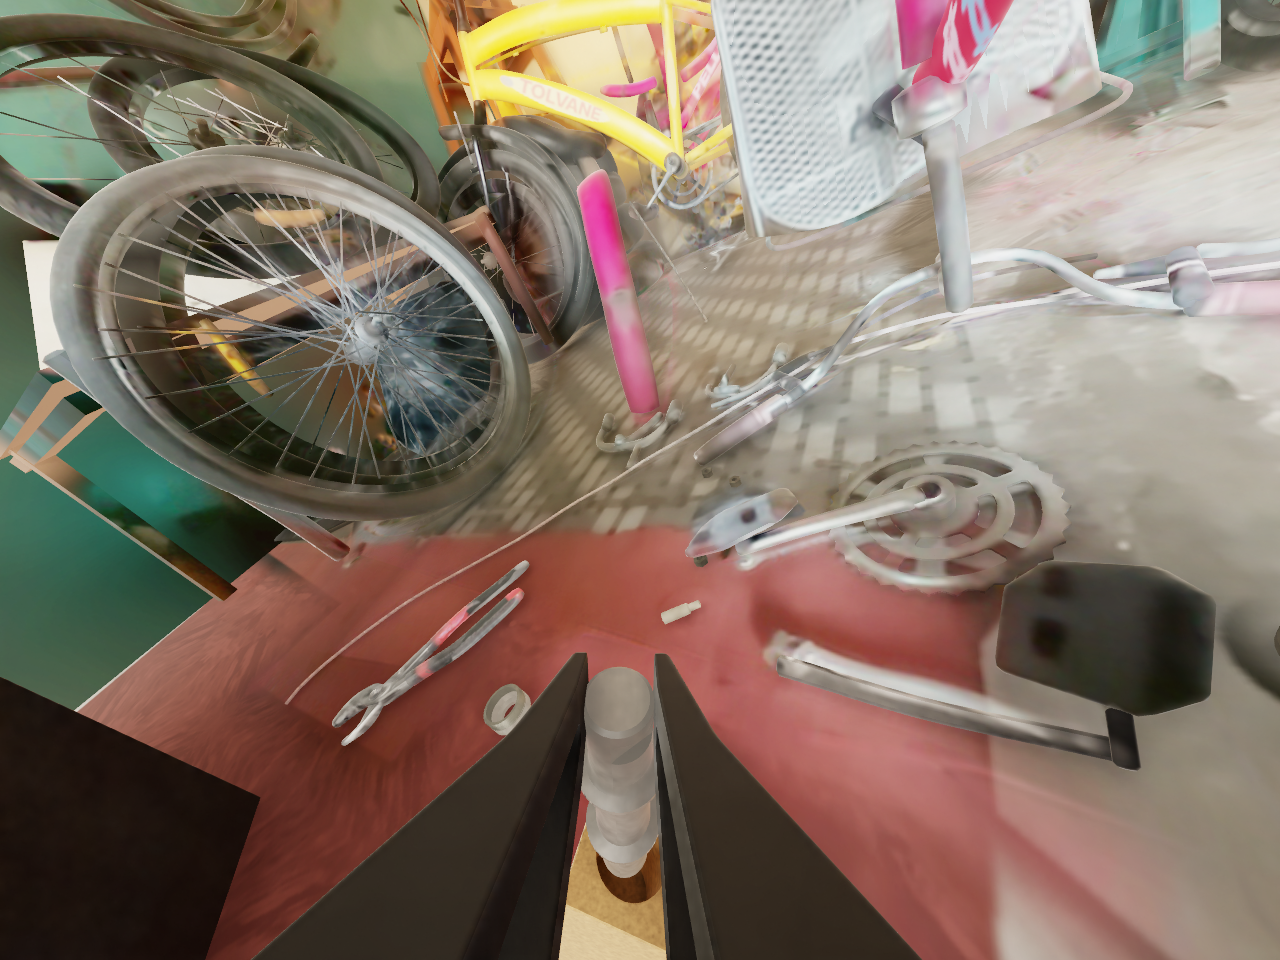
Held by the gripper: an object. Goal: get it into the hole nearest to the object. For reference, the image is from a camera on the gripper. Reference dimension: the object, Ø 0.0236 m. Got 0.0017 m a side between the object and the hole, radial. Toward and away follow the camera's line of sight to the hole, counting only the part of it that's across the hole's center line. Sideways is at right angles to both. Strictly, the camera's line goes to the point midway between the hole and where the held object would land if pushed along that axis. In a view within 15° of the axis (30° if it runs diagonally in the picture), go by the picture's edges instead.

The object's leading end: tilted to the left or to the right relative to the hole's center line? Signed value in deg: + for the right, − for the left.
8
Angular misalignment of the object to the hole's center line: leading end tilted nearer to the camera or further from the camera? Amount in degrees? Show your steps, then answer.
Leading end at (624, 849)
50 mm back along its center line: (622, 794)
If it were straight, that would be at (658, 777)
The difference has a component of 33.1 px nearer to the camera
At about 3.38 px/mm, that's 33.1 / 3.38 = 9.8 mm
Its back end leans asin(9.8 / 50) = 11° that way, so its leading end points further from the camera
Answer: 11° further
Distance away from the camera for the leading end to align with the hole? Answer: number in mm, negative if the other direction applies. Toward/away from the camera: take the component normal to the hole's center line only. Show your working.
Leading end at (624, 849), hole at (632, 854)
Gap along the axis ≈ 5.7 mm
Pushed straight in, it lands at (621, 856)
Its miss has a component of 7.9 px nearer to the camera
Scale that way ≈ 3.1 px/mm
Offset = 7.9 / 3.1 = 2.5 mm
Answer: 2.5
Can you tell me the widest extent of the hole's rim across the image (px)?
91
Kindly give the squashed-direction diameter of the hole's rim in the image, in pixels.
71
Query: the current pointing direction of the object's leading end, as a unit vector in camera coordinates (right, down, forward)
[-0.01, 0.81, 0.59]
